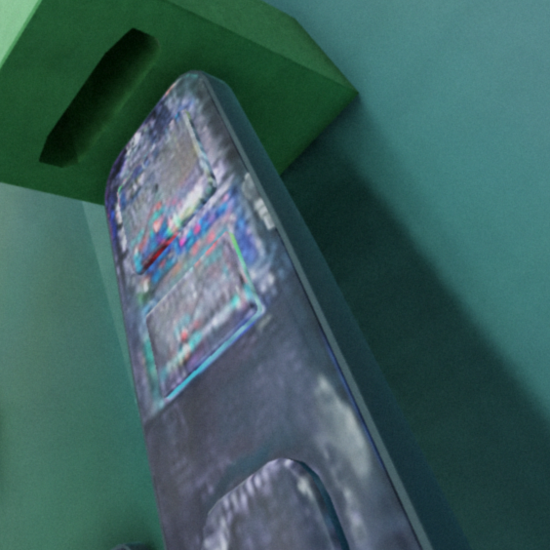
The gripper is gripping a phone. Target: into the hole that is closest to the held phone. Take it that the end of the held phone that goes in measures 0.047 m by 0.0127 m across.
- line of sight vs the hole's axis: 42°
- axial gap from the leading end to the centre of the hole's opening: 7.9 mm
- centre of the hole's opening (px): (97, 104)
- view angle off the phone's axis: 41°

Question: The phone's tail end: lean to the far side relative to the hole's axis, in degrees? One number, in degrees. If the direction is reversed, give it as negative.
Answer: -5

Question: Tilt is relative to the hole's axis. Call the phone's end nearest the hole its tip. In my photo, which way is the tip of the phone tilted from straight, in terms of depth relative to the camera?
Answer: Away from the camera
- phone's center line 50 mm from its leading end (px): (208, 285)
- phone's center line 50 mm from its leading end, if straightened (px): (228, 290)

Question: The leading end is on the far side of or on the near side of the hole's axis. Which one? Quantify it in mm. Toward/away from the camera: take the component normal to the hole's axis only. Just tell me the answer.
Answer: far side, 7.3 mm
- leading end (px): (156, 124)

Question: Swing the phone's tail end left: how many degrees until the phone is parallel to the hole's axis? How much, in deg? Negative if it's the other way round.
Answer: -4

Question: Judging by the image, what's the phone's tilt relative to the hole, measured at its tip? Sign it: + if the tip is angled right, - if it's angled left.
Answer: 4°
